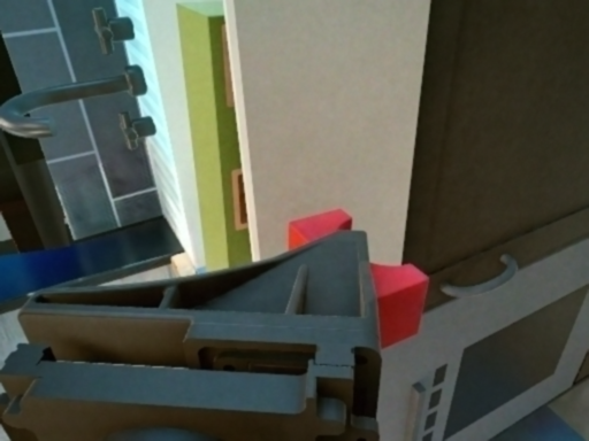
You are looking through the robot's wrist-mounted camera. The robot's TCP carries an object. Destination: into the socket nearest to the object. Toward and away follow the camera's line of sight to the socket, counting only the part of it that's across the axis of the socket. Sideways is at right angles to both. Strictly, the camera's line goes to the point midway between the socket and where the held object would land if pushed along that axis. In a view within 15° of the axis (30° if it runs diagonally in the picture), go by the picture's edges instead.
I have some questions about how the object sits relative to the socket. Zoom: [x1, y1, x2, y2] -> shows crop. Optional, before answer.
[150, 90, 440, 380]
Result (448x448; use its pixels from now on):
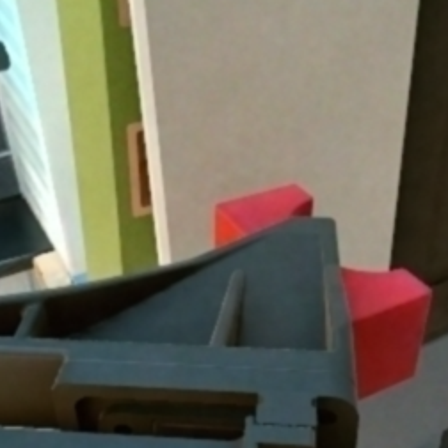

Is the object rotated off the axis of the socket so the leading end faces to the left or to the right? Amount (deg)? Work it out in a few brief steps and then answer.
Leading end at (253,232)
50 mm back along its center line: (352,329)
If it were straight, that would be at (351,330)
The difference has a component of 1.2 px to the right
At about 3.93 px/mm, that's 1.2 / 3.93 = 0.3 mm
Its rear end leans asin(0.3 / 50) = 0° that way
Answer: 0°

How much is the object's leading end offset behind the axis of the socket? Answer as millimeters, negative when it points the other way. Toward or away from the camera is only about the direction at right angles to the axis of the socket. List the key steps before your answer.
Leading end at (253,232), socket at (177,161)
Gap along the axis ≈ 53.9 mm
Pushed straight in, it lands at (179,158)
Its miss has a component of 1.2 px toward the viewer
Scale that way ≈ 2.22 px/mm
Offset = 1.2 / 2.22 = 0.5 mm
Answer: -0.5
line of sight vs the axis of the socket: 37°
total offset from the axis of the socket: 1.2 mm
